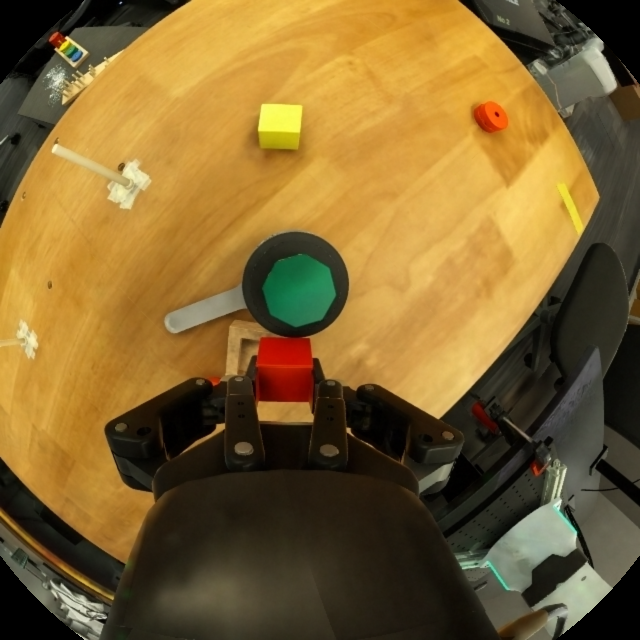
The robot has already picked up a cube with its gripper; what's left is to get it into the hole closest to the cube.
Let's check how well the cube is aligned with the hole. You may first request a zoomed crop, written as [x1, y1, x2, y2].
[180, 210, 380, 410]
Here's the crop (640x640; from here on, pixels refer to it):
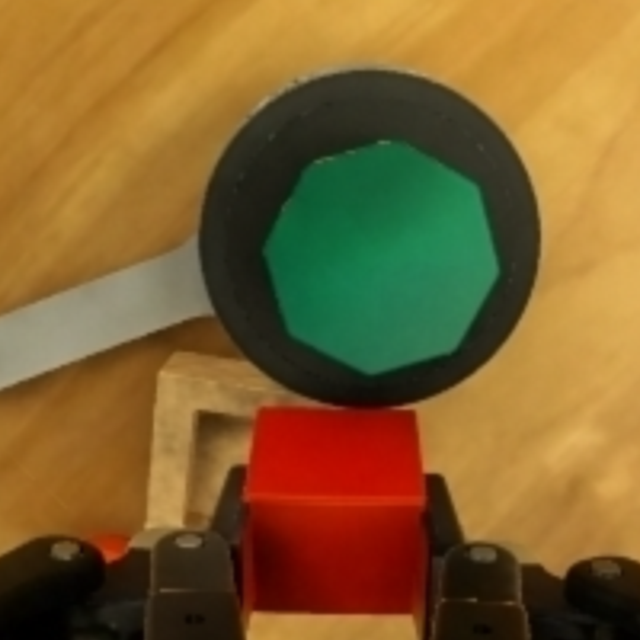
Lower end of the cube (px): (336, 463)
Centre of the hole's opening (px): (258, 480)
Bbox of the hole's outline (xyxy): [181, 407, 340, 547]
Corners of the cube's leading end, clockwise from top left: (256, 403), (417, 406), (410, 517), (261, 515)
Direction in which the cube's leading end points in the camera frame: [-0.10, -0.44, 0.89]
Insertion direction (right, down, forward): [-0.12, -0.23, 0.97]
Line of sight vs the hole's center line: 22°
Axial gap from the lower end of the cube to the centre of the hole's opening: 41 mm
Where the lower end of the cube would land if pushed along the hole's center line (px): (337, 407)
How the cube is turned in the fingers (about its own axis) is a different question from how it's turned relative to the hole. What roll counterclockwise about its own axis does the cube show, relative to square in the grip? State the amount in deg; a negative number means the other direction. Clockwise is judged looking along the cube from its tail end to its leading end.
2
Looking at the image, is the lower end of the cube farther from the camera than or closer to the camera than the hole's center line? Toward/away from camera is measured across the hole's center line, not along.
Closer
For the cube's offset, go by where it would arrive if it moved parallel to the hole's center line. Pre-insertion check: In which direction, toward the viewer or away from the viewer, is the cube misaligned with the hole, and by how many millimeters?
Toward the viewer, 23 mm
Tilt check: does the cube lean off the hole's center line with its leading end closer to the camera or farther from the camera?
Closer
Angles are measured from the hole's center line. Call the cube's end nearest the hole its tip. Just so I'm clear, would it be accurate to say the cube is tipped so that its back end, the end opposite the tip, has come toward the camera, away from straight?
No
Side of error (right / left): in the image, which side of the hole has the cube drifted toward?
Right
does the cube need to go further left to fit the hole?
yes
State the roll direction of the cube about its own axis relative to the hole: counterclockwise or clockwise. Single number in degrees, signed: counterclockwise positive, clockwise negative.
8
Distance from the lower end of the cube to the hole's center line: 29 mm
